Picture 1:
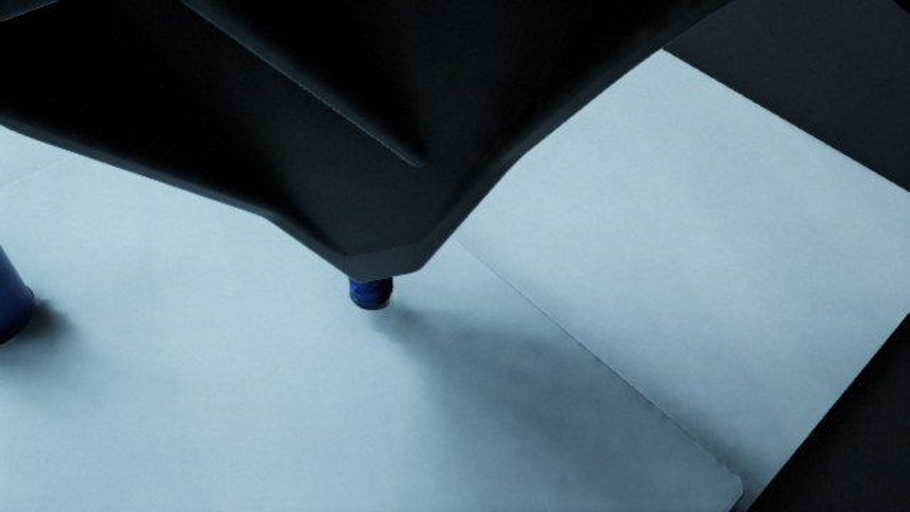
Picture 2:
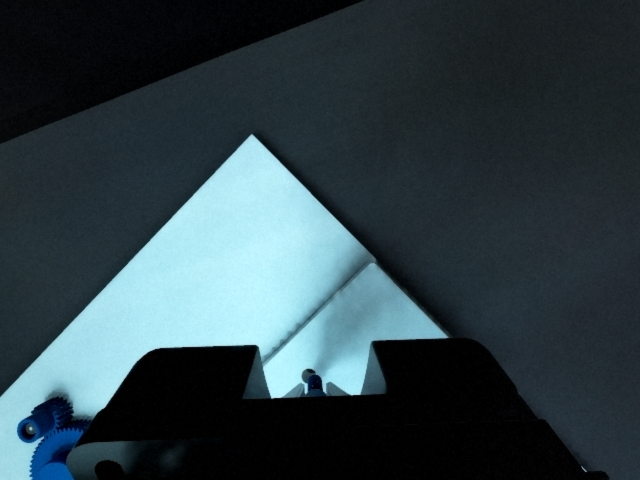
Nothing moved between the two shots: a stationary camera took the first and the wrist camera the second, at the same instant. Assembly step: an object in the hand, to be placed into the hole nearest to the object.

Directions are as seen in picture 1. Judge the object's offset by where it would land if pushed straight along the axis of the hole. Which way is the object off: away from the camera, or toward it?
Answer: toward

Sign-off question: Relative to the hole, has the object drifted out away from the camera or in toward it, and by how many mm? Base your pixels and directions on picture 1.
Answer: In toward the camera, 4.1 mm

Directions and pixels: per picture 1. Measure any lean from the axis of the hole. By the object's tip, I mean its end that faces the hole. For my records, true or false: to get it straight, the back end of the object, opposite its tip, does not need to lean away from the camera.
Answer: False

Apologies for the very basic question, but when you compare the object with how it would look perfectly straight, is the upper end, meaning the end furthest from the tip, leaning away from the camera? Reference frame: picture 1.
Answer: No

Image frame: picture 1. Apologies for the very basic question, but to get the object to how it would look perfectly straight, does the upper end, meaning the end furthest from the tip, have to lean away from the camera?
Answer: Yes
